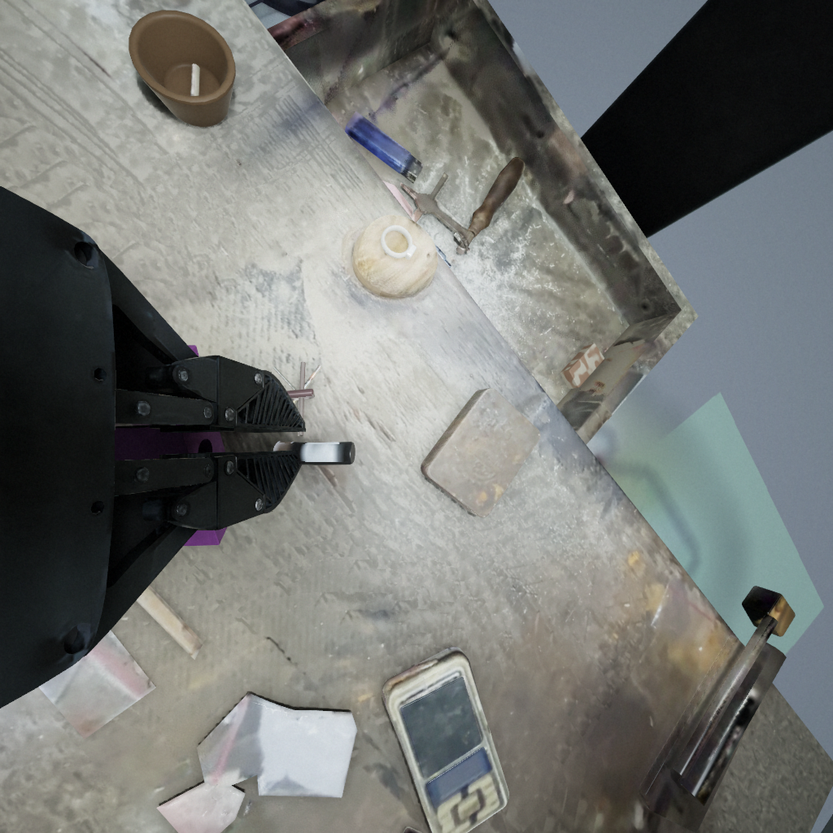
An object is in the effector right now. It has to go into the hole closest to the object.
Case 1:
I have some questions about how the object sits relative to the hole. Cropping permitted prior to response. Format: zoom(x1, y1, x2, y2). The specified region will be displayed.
zoom(130, 340, 390, 600)
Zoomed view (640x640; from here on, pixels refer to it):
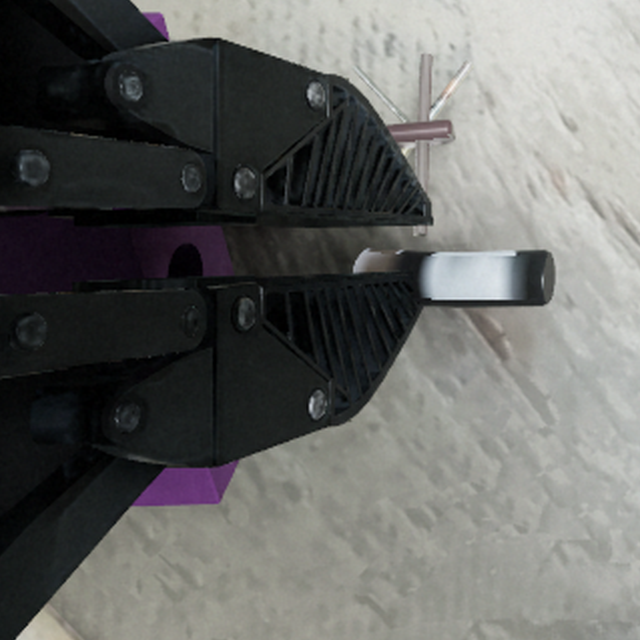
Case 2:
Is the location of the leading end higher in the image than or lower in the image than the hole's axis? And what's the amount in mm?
0.2 mm lower
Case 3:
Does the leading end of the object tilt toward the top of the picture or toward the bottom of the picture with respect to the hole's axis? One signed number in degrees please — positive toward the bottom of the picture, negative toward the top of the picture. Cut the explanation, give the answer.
-1
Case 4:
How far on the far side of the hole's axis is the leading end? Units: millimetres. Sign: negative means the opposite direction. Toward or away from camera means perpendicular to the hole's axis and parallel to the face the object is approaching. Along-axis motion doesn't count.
6.0
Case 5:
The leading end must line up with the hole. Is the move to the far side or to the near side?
Near side
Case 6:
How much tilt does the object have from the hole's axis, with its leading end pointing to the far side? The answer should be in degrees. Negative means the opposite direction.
15
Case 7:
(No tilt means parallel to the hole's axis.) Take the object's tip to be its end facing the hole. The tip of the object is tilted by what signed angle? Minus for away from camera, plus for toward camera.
-15°
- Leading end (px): [363, 275]
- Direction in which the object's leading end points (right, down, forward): [-0.98, 0.01, 0.17]
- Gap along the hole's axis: 32.3 mm
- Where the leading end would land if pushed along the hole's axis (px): [199, 277]
